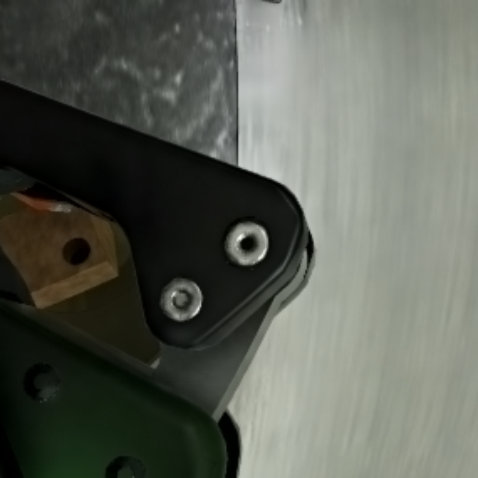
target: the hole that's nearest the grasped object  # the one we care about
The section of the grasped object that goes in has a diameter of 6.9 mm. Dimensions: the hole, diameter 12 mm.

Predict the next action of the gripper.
Swing the grasped object's tail end 9° to the right and 6° toward the top of the picture, pivoting on its leading end. Move the grasped object 6.9 mm to the left and 4.3 mm toward the bottom of the picture. Then guide it straight in.
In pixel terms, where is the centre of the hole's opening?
x=76, y=251
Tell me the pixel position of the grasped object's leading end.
x=71, y=211
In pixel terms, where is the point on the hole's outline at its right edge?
x=90, y=248
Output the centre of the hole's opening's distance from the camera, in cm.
27.5 cm
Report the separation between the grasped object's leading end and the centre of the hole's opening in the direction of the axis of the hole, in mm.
28.6 mm
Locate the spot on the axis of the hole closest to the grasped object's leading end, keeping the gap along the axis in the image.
x=55, y=225
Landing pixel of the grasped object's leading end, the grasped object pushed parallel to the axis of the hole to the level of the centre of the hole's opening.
x=91, y=238
